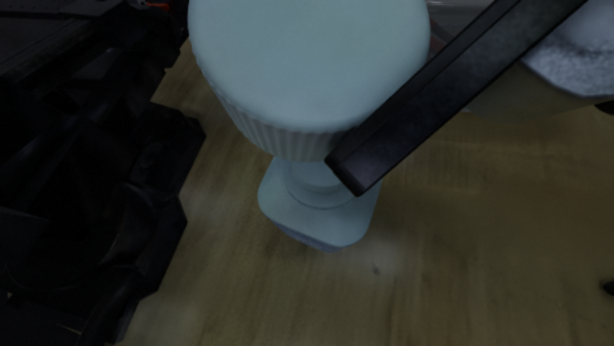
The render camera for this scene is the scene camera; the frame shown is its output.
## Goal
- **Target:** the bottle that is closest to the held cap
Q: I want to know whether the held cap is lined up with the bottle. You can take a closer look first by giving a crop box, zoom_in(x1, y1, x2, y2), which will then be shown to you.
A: zoom_in(190, 0, 490, 300)
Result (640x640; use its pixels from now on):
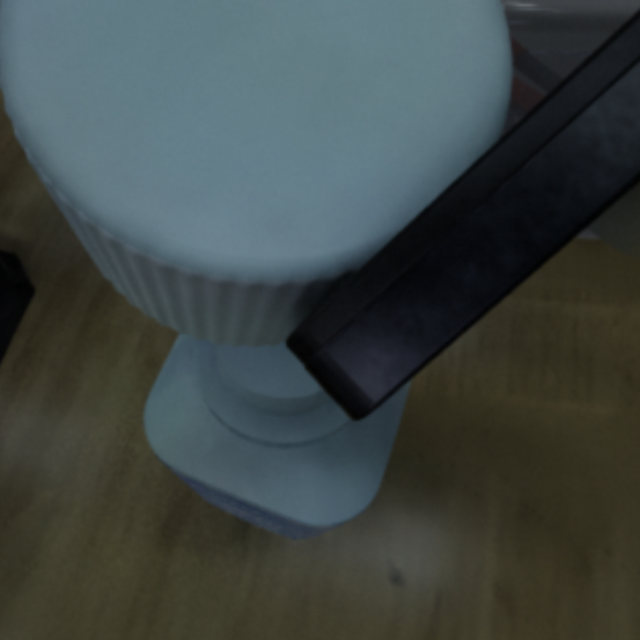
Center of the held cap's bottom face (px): (247, 181)
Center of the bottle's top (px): (285, 327)
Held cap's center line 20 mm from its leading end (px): (263, 28)
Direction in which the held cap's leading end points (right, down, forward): [-0.06, 0.16, 0.98]
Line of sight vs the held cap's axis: 32°
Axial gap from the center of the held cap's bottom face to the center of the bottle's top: 34 mm
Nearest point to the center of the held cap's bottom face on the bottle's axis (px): (293, 190)
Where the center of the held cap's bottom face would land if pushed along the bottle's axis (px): (256, 319)
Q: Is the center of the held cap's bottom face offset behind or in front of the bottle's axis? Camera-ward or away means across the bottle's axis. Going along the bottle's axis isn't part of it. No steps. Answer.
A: Behind
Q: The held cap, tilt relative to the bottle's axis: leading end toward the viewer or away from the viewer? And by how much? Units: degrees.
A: Away, 13°
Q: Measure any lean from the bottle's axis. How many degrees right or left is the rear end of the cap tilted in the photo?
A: 6° right.
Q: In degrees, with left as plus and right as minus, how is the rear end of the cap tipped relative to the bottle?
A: -6°
